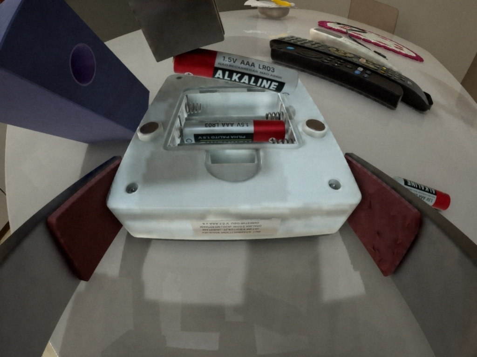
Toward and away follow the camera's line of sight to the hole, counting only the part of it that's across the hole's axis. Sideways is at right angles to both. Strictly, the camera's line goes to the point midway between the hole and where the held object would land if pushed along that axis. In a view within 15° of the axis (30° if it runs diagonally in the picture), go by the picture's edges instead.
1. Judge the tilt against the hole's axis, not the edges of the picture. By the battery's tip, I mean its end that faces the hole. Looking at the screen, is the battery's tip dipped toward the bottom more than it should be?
No
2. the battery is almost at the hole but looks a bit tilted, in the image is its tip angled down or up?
its tip is angled up.
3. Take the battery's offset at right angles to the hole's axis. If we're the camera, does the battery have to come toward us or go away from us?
toward us
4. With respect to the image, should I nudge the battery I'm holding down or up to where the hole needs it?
up
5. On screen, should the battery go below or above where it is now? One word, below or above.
above
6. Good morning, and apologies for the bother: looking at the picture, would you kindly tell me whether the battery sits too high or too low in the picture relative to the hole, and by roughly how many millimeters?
Too low, by 5.0 mm
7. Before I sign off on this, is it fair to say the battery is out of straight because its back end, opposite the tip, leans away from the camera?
Yes
